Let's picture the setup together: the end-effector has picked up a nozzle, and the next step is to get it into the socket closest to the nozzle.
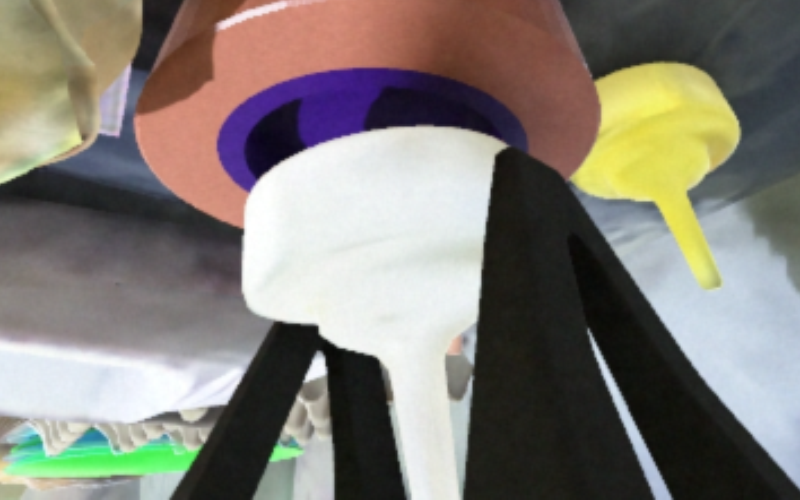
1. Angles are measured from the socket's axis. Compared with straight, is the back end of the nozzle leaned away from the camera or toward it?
Away from the camera
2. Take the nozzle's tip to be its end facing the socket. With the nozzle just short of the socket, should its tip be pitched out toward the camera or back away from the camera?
Back away from the camera
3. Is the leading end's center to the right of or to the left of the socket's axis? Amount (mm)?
3 mm right
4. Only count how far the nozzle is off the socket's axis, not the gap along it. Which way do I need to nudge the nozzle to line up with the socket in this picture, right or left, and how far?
Left, 3 mm
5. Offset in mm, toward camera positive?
4 mm
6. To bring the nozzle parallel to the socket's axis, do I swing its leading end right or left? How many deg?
7° right
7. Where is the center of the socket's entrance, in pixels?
(379, 164)
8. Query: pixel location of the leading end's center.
(393, 194)
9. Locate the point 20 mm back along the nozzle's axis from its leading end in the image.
(408, 302)
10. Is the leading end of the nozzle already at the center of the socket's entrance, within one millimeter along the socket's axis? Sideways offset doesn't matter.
no
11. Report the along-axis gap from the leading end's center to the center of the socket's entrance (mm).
10
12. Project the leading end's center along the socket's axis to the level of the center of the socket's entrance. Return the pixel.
(392, 153)
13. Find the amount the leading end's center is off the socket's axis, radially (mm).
5
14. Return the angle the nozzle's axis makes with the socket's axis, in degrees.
8
